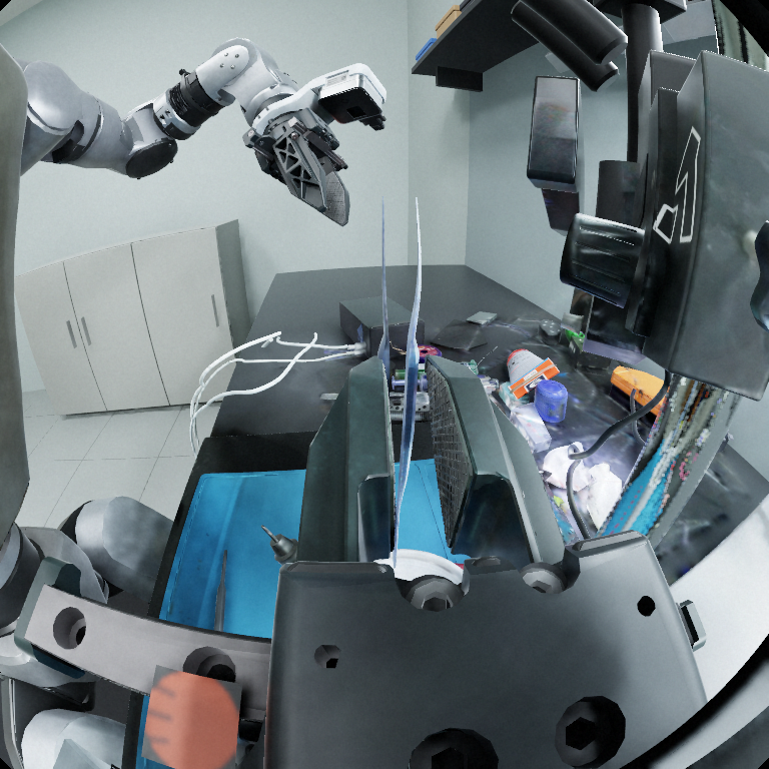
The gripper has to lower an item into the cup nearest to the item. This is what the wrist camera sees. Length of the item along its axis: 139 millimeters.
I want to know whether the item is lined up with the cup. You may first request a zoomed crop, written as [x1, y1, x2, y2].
[240, 330, 670, 760]
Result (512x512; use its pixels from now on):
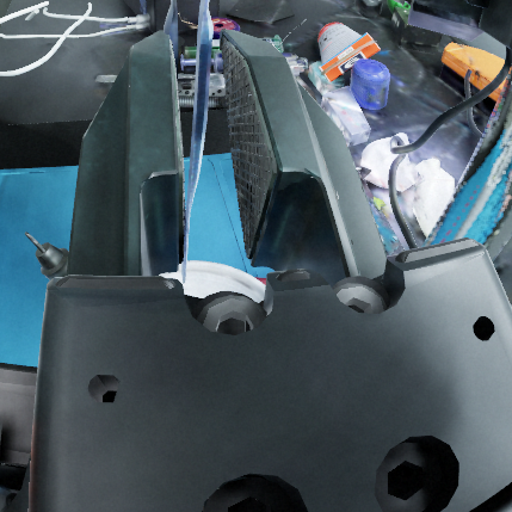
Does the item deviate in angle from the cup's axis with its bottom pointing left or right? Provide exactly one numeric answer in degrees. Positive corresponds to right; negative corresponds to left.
0
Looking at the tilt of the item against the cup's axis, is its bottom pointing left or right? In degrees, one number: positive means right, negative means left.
0
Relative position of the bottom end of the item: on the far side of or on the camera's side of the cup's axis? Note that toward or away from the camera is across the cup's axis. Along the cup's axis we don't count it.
far side
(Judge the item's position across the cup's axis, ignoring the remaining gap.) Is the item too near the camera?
No
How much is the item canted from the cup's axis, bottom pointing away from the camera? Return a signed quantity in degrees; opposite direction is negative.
-1
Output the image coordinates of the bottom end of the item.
[184, 275]
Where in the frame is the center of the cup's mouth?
[193, 342]
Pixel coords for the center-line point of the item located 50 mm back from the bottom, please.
[187, 178]
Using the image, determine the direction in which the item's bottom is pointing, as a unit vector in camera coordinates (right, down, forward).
[0.00, 0.88, 0.48]
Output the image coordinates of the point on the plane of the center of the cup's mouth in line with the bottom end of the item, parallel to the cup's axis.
[184, 277]
